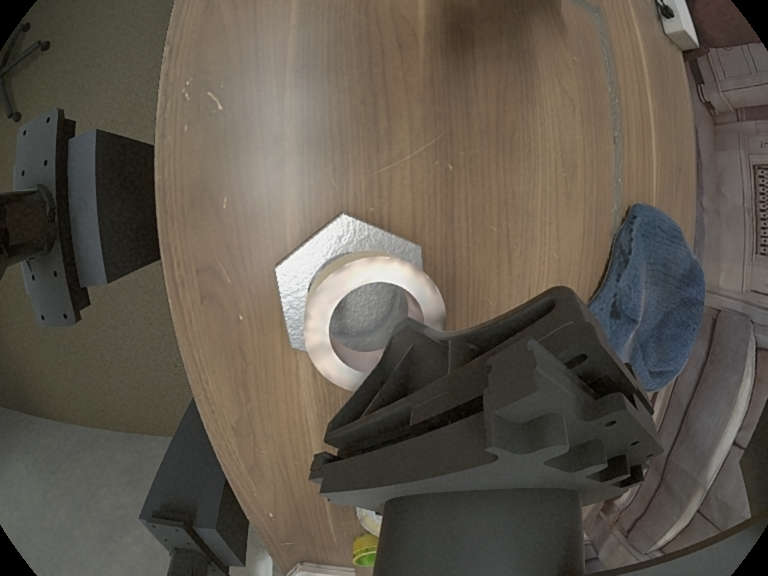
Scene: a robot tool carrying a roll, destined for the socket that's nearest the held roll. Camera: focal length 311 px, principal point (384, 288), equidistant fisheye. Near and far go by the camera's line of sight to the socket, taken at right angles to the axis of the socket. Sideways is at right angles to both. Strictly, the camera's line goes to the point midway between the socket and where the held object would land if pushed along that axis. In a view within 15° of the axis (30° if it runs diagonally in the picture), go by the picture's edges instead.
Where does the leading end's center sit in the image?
(368, 313)

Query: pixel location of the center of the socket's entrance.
(354, 298)

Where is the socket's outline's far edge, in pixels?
(371, 336)

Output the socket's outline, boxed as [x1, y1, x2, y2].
[307, 251, 399, 340]

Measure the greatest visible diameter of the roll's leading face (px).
125 px

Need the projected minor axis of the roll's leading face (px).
117 px

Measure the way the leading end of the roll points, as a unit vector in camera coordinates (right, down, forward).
[-0.22, -0.22, 0.95]

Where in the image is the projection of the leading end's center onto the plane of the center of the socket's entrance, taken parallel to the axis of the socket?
(354, 284)

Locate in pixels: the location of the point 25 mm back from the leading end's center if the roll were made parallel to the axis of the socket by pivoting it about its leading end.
(376, 331)

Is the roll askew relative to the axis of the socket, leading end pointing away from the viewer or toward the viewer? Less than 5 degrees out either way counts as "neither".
neither

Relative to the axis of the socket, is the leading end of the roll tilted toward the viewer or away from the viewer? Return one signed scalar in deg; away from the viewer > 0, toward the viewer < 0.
+2.6

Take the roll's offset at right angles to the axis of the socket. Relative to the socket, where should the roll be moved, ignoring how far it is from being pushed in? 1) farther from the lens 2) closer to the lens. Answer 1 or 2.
1

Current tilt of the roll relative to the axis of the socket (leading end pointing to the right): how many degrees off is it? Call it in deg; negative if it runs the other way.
-2.0

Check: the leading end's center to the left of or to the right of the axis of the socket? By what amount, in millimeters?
right, 4.1 mm

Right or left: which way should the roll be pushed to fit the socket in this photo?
It should be pushed to the left.
